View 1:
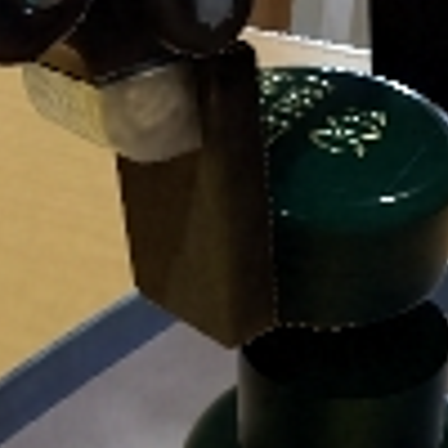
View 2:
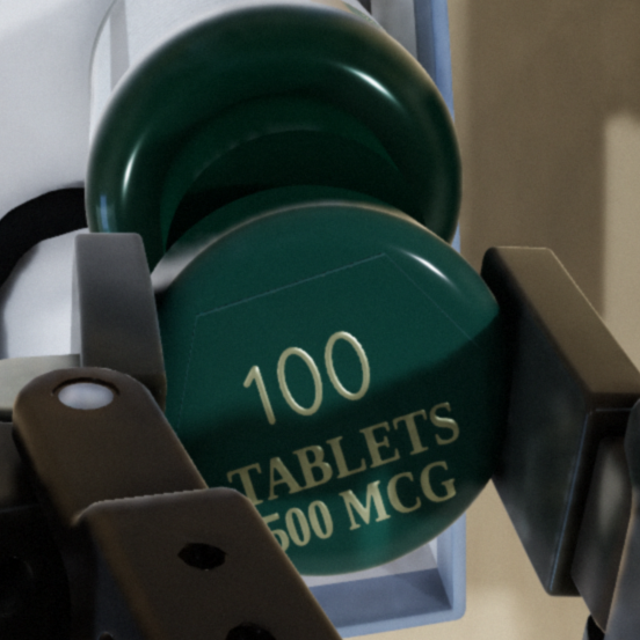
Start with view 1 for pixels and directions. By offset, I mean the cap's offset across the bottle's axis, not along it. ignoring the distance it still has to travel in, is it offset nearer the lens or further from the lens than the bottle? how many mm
further from the lens, 5.6 mm
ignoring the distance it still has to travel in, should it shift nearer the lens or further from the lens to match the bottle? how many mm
nearer the lens, 5.6 mm
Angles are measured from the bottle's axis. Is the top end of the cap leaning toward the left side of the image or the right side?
Right side
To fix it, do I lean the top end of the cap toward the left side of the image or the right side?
Left side
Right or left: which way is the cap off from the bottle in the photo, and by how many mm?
Left, 5.5 mm
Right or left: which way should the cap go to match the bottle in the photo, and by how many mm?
Right, 5.5 mm
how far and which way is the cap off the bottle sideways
5.5 mm left
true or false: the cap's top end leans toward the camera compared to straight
true
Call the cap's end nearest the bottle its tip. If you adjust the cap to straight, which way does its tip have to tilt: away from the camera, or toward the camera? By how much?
Toward the camera, 6 degrees
